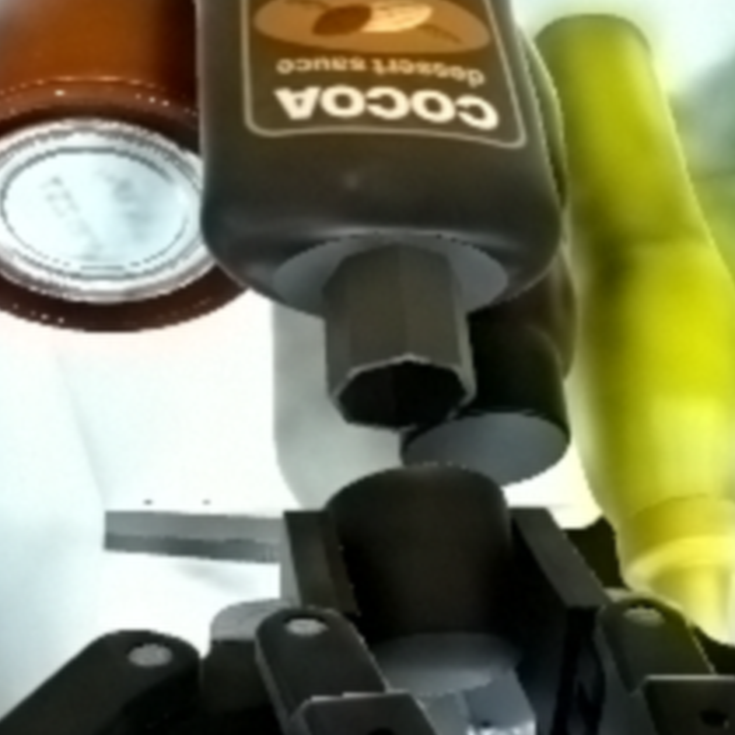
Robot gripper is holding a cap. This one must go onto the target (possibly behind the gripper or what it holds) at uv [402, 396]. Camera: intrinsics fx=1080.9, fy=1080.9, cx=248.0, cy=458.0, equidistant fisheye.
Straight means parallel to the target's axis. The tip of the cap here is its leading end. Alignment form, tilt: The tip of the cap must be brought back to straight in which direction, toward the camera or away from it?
The tip must be brought back 3° toward the camera.

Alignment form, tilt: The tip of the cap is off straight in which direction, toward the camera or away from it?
The tip is off straight by 3° away from the camera.
